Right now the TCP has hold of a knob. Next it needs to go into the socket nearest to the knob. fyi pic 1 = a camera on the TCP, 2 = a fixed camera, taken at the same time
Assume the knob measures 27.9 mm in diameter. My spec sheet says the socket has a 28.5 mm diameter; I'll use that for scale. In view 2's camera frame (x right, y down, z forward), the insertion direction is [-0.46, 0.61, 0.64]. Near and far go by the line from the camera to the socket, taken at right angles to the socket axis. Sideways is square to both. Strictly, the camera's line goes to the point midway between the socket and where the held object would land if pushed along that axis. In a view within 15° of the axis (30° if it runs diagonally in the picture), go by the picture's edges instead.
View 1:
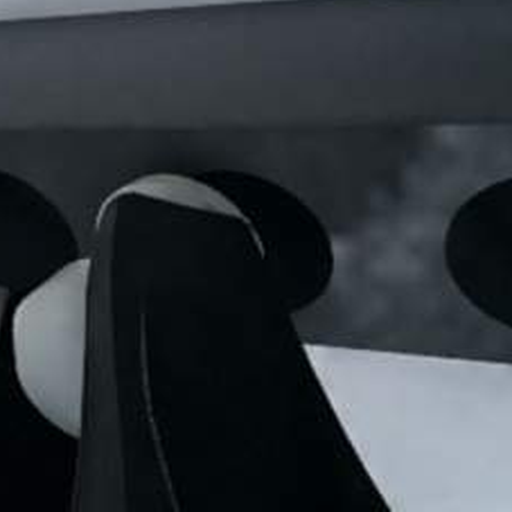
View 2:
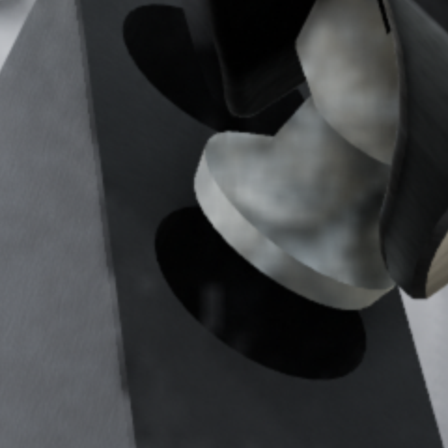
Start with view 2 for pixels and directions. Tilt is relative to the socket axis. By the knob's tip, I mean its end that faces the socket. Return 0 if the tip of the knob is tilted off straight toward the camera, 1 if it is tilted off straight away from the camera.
0
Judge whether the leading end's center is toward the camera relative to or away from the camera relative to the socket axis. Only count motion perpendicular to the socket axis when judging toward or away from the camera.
Away
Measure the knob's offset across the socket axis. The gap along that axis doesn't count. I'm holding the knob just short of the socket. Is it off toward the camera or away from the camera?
It's off away from the camera.
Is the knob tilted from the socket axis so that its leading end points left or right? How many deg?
1.0° left
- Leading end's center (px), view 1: (187,245)
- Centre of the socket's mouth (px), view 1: (242,245)
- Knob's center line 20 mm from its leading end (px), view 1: (123,328)
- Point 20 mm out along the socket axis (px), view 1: (197,336)
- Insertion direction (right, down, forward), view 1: [0.38, -0.56, 0.73]
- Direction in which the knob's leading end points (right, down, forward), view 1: [0.47, -0.51, 0.72]
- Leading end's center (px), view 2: (287,235)
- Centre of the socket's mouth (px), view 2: (262,290)
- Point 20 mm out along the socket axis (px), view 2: (353,159)
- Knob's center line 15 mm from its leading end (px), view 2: (359,134)
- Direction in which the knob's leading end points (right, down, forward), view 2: [-0.51, 0.65, 0.56]
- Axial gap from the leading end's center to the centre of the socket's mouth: 3.6 mm
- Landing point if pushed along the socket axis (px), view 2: (271,257)
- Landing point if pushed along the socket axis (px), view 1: (195,231)
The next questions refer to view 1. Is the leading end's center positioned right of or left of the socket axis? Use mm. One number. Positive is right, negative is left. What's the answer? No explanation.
-7.5
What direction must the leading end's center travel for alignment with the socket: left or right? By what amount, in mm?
7.5 mm right
